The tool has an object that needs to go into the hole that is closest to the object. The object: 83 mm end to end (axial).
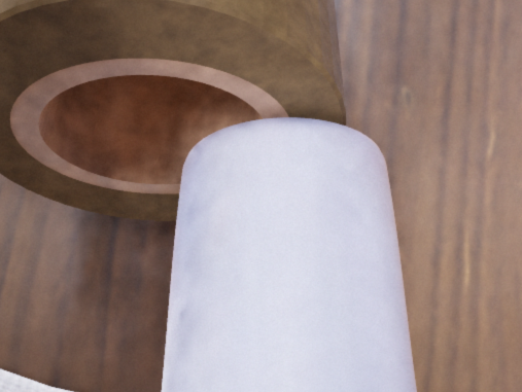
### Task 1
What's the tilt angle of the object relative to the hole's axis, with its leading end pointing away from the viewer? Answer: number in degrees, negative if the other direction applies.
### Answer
0
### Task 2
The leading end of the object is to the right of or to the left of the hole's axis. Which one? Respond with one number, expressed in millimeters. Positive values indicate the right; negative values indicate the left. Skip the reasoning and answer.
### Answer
21.6
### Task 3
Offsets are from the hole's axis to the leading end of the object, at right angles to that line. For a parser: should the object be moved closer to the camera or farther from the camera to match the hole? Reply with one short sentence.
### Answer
It should be moved closer to the camera.
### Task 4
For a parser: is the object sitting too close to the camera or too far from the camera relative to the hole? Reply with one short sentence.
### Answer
It is too far from the camera.
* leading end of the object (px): x=285, y=164
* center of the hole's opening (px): x=156, y=136
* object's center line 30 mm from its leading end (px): x=288, y=342
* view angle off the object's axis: 58°
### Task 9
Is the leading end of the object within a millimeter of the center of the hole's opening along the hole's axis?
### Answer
yes
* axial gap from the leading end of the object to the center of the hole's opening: 0.4 mm
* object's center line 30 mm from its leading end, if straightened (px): x=289, y=342
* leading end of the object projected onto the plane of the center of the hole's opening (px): x=285, y=163
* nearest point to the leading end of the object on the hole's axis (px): x=156, y=138
